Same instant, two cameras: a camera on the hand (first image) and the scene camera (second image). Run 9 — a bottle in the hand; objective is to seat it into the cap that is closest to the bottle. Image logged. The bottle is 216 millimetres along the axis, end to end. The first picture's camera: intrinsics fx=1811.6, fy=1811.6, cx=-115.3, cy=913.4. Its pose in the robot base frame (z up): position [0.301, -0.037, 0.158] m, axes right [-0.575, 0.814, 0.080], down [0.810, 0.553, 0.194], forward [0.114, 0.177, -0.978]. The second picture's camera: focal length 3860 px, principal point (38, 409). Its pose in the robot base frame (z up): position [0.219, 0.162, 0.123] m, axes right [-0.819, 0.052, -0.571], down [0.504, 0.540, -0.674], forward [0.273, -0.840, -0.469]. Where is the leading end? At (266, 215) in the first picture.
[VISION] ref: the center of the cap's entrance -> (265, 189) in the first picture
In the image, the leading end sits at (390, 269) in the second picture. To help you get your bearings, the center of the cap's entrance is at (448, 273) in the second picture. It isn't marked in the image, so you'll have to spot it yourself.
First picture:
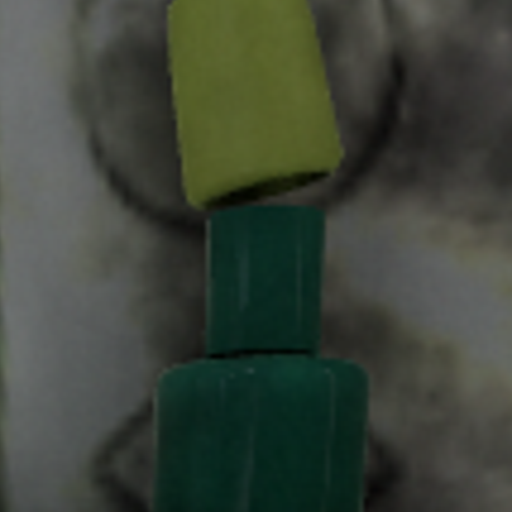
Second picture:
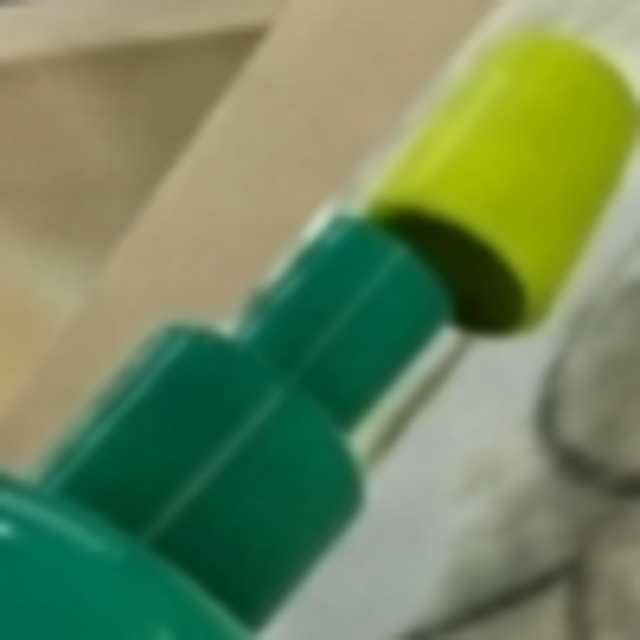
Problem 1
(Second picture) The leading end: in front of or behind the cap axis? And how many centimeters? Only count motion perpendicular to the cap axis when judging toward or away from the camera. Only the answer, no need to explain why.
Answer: In front, 0.07 cm
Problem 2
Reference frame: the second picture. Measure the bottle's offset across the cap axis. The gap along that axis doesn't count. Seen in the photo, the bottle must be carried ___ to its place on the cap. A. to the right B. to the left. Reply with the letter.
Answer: A
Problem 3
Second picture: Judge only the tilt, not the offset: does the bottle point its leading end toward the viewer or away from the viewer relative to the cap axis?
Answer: Toward
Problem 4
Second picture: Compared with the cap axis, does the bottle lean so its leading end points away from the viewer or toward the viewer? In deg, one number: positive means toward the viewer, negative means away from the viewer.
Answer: 10
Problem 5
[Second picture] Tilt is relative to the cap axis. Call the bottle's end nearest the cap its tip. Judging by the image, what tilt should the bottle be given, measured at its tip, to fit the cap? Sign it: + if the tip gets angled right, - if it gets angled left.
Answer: -7°
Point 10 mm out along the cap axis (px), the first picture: (287, 323)
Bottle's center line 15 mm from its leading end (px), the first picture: (259, 422)
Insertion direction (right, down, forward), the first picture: [-0.21, -0.95, -0.21]
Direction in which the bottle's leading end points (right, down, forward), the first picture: [0.00, -0.98, -0.19]
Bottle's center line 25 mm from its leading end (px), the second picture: (100, 603)
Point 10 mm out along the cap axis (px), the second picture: (362, 407)
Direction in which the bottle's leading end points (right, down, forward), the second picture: [0.64, -0.72, 0.27]
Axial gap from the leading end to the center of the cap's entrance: 0.22 cm
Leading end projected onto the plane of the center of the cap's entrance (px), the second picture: (409, 240)
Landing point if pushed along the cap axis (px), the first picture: (261, 185)
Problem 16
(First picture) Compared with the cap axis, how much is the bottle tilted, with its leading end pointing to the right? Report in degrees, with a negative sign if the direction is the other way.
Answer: 12
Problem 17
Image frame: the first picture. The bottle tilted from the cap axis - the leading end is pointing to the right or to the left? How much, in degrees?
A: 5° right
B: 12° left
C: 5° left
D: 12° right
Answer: D
